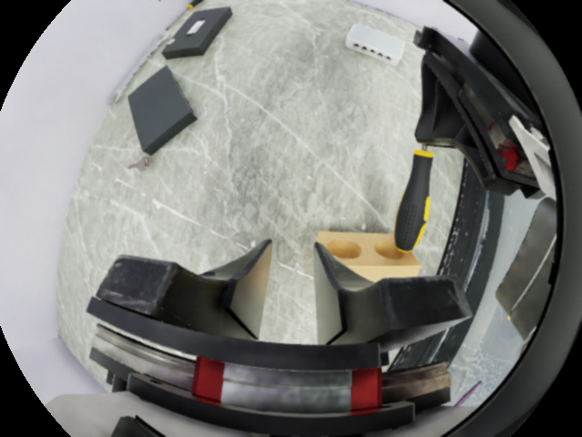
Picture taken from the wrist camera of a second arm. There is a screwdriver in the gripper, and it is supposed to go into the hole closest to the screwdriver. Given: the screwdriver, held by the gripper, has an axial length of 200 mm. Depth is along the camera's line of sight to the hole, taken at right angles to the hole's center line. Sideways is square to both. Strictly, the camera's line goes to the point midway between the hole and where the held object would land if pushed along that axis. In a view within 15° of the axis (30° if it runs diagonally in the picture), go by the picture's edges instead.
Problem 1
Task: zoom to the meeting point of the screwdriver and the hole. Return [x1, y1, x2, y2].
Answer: [360, 140, 500, 280]
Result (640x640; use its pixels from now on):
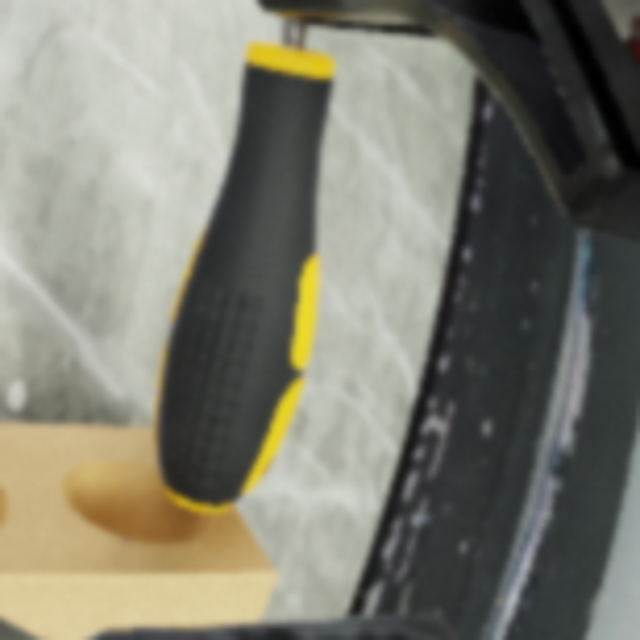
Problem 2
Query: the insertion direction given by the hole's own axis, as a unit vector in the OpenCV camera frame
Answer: [-0.01, 0.90, 0.44]
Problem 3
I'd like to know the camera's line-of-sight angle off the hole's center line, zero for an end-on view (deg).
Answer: 59°
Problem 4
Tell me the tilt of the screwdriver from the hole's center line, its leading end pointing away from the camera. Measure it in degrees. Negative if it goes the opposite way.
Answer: -1
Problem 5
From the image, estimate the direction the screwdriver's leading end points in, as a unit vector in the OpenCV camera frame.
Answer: [-0.01, 0.91, 0.42]
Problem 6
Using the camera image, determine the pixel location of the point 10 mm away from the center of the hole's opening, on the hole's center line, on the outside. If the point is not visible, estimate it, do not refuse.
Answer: (148, 462)
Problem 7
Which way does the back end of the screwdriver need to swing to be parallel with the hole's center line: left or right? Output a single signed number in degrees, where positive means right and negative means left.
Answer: 1
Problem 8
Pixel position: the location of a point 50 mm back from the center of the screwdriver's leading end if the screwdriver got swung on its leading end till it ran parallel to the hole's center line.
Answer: (255, 294)
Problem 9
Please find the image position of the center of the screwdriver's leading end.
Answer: (198, 495)
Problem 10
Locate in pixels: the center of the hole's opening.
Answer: (137, 499)
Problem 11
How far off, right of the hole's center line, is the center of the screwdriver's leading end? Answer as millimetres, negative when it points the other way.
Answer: 14
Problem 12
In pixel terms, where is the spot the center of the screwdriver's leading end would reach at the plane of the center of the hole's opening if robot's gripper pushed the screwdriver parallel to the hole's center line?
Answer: (195, 506)
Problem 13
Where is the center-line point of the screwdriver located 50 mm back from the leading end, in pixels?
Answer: (250, 291)
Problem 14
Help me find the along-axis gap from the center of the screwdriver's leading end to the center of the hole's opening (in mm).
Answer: 3 mm
